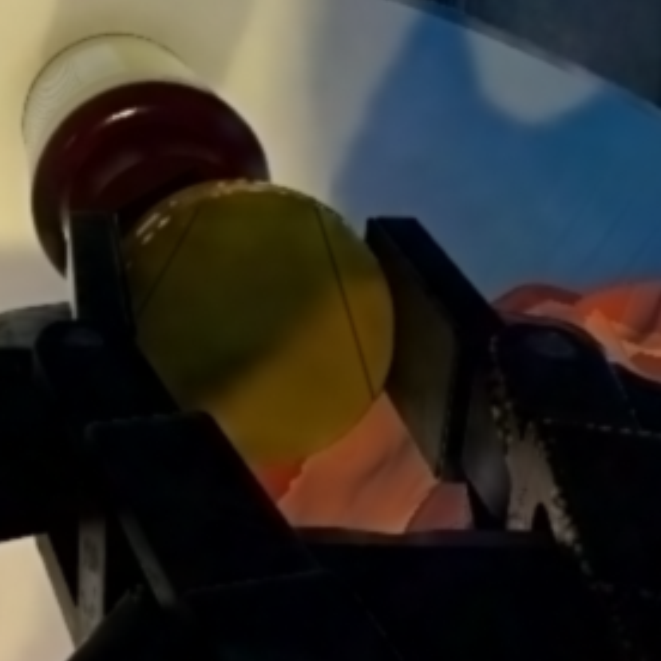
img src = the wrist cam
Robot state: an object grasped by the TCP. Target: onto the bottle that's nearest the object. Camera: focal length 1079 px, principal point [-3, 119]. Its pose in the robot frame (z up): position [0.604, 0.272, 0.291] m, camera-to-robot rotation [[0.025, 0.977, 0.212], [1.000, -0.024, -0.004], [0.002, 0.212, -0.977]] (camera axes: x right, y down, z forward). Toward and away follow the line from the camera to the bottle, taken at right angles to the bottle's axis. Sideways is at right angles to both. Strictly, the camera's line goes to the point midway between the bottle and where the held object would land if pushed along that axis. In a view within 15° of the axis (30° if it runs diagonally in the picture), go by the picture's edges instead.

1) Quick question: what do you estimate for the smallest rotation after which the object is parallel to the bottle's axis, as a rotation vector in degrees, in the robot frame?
[0, 10, 0]
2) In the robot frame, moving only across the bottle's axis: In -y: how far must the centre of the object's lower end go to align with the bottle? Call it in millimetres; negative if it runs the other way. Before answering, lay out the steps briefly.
Move right ≈ -3.8 mm, along [-0.45, 0.89, 0.00]
Move away from the camera ≈ -2.7 mm, along [0.89, 0.45, 0.00]
y: -3.8 × 0.89 + -2.7 × 0.45 = -4.6 mm
Final answer: 4.6
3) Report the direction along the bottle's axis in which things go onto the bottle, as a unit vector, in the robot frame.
[0.00, 0.00, -1.00]
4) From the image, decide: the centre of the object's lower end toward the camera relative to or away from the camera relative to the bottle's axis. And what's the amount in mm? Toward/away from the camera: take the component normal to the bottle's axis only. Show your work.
Leading end at [232, 307], bottle at [172, 242]
Gap along the axis ≈ 29.2 mm
Pushed straight on, it lands at [198, 245]
Its miss has a component of 13.9 px away from the camera
Scale that way ≈ 5.23 px/mm
Offset = 13.9 / 5.23 = 2.7 mm
Final answer: 2.7 mm away
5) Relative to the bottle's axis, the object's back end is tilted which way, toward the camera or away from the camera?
Toward
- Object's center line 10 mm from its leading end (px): [247, 322]
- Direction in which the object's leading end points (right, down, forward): [0.01, -0.04, 1.00]
